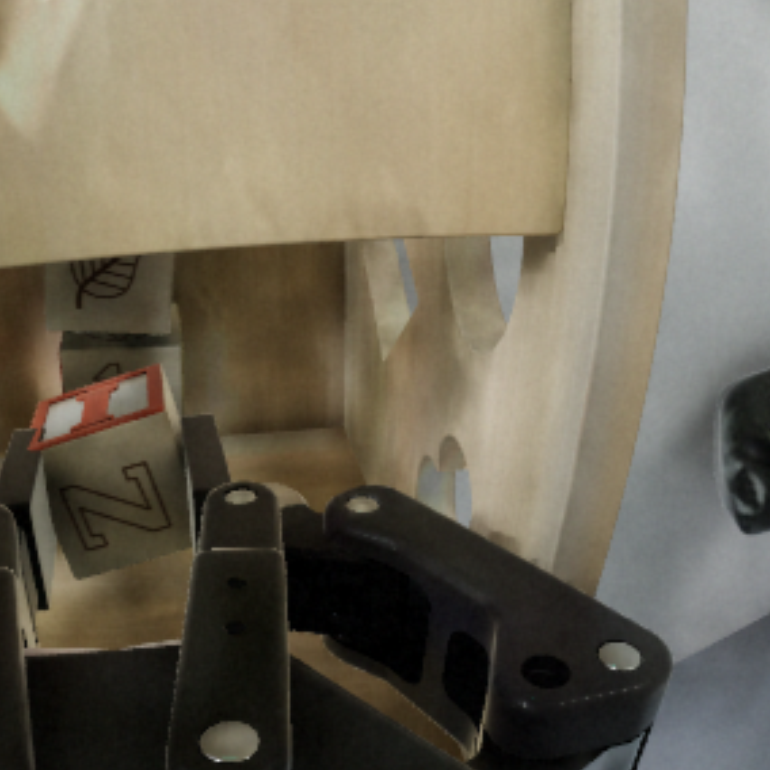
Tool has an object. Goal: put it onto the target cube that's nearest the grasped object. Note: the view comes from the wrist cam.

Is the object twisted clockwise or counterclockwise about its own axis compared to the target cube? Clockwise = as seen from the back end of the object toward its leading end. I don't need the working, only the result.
counterclockwise
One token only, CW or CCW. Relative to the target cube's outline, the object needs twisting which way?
CW
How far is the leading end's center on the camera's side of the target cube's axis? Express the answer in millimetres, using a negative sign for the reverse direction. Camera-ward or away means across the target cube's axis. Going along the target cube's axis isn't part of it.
-0.3
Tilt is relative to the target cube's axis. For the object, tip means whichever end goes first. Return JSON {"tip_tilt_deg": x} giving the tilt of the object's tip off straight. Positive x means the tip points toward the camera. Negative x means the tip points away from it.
{"tip_tilt_deg": -8}
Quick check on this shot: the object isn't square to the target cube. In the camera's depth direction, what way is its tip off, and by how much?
Away from the camera, 8°
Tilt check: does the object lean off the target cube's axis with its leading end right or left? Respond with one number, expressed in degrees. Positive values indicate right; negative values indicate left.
-1
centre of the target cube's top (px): (123, 402)
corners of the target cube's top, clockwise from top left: (57, 350), (183, 345), (186, 452), (68, 456)
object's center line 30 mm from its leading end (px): (118, 501)
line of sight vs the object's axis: 23 degrees
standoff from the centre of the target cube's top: 18.6 mm
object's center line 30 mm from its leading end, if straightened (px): (115, 518)
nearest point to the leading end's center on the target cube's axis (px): (121, 440)
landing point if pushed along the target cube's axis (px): (123, 403)
